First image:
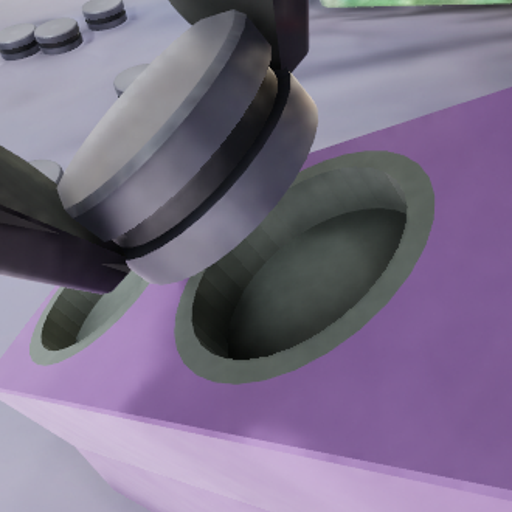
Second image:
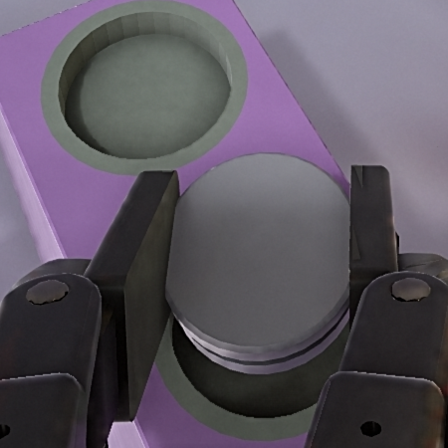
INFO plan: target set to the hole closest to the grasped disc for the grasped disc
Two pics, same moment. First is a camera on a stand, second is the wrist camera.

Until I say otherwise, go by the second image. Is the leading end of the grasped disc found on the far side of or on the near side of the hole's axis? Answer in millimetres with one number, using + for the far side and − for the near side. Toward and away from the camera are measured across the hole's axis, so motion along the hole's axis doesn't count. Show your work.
The second image: leading end at (267, 275), hole at (269, 309)
The first image: leading end at (223, 189), hole at (287, 254)
Let g be the gap along the axis, d the offset away from the second image's camera, and s the offset to the right in the second image
s ≈ -0.8 mm
In the second image it looks 5.6 mm out along the axis: 0.29 g + 0.96 d + 0.01 s = 5.6
In the first image it looks 12.8 mm out along the axis: 0.85 g + 0.52 d + 0.07 s = 12.8
Solving: g = 14.2 mm, d = 1.6 mm
Final answer: 1.6
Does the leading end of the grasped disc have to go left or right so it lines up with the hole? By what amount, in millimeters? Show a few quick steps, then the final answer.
Leading end at (267, 275), hole at (269, 309)
Gap along the axis ≈ 14.2 mm
Pushed straight in, it lands at (265, 301)
Its miss has a component of 4.4 px left
Scale that way ≈ 5.21 px/mm
Offset = 4.4 / 5.21 = 0.8 mm
Final answer: 0.8 mm right
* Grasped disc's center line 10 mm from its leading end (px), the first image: (172, 140)
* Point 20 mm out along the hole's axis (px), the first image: (205, 155)
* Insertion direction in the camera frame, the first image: [0.59, 0.64, 0.49]
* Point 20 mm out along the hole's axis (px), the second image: (272, 273)
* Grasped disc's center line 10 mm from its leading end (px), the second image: (263, 256)
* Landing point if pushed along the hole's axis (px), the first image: (279, 254)
